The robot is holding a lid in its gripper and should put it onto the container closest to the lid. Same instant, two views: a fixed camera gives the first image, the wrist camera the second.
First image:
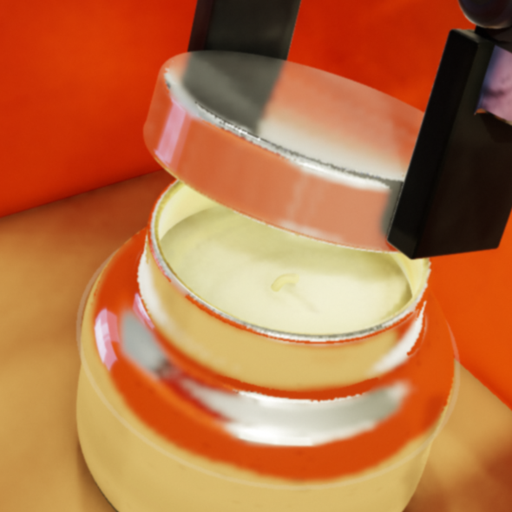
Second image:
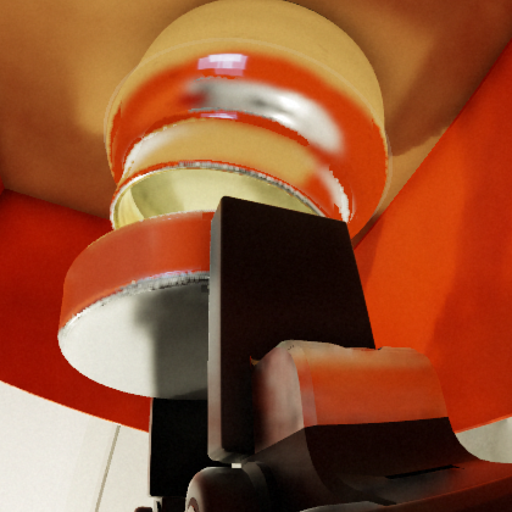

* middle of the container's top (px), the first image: (293, 236)
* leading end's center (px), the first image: (302, 174)
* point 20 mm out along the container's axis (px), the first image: (310, 155)
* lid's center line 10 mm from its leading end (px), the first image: (318, 127)
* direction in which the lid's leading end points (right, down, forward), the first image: [-0.29, 0.87, 0.39]
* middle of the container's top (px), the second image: (221, 249)
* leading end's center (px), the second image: (207, 303)
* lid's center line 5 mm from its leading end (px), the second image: (208, 323)
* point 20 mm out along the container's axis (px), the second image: (203, 323)
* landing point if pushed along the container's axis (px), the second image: (221, 248)
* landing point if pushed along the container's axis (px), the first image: (289, 235)
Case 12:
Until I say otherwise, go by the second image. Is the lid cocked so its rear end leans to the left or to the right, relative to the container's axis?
right
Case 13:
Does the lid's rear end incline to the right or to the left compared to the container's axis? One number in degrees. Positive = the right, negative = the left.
15
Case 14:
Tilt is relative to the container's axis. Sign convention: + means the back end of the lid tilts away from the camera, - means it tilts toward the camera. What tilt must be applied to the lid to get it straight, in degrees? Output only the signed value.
+6
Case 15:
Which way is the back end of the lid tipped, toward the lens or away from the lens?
Toward the lens
